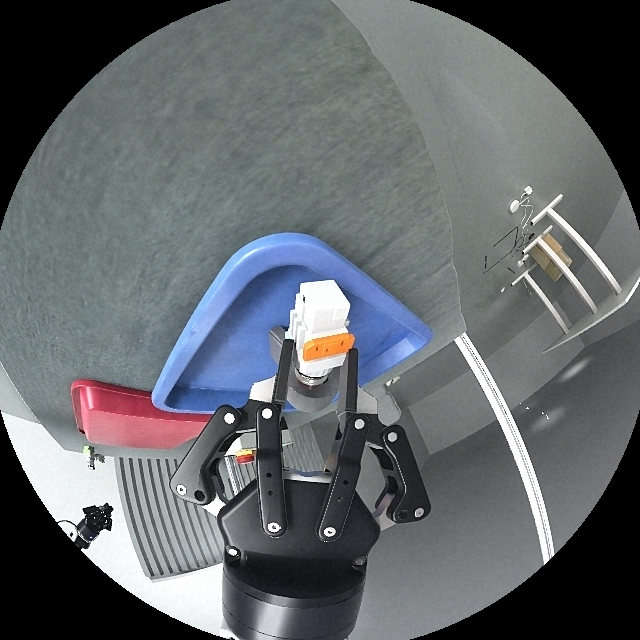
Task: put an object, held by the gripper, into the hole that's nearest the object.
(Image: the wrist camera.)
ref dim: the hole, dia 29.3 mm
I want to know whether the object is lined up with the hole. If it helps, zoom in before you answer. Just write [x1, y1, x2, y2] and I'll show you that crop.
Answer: [240, 280, 410, 450]
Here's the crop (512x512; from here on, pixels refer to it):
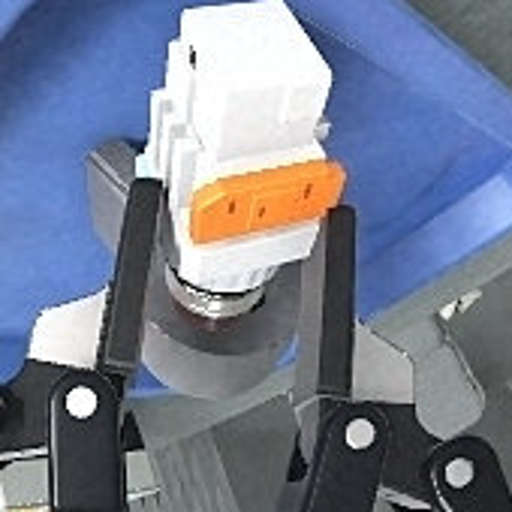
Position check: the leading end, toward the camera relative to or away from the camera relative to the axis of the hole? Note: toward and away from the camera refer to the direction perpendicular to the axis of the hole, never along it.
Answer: toward
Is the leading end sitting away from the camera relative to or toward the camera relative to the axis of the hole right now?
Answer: toward
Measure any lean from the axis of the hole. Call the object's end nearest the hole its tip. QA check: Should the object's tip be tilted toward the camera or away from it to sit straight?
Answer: The tip should be tilted 9° away from the camera.
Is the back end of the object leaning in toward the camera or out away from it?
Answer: away
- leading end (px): [211, 295]
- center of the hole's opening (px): [225, 264]
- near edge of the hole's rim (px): [212, 315]
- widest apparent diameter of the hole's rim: 112 px
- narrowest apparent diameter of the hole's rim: 100 px
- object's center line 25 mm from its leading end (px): [222, 238]
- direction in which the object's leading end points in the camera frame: [-0.13, 0.71, 0.69]
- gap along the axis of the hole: 1.7 mm
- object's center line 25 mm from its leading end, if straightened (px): [221, 254]
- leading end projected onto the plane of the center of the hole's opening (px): [210, 298]
